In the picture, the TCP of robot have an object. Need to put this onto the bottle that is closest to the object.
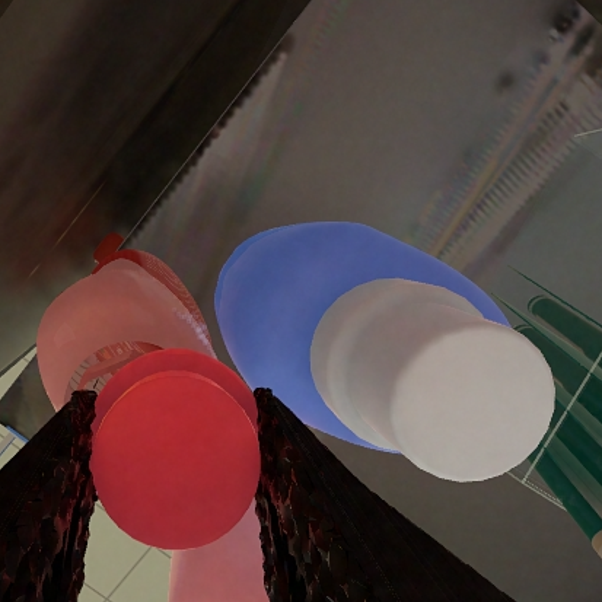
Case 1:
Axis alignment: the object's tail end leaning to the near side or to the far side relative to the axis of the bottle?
Near side
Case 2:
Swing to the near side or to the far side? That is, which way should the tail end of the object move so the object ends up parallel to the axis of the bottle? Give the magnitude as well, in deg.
13.8° to the far side
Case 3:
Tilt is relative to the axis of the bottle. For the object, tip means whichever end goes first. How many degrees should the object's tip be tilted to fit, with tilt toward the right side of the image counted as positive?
-1.7°
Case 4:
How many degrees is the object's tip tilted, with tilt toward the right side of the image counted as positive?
1.7°
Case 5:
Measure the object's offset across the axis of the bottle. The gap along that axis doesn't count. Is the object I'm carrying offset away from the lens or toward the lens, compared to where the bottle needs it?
It's offset toward the lens.
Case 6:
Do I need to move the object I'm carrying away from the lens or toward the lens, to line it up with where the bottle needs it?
I need to move it away from the lens.
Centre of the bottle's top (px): (129, 422)
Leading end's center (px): (175, 431)
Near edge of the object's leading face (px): (182, 348)
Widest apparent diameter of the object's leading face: 170 px
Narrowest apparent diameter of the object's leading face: 163 px
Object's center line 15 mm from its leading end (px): (175, 446)
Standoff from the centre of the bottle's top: 0.5 cm
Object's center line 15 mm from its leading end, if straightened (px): (176, 465)
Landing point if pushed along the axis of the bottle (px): (175, 422)
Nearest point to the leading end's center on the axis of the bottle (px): (128, 431)
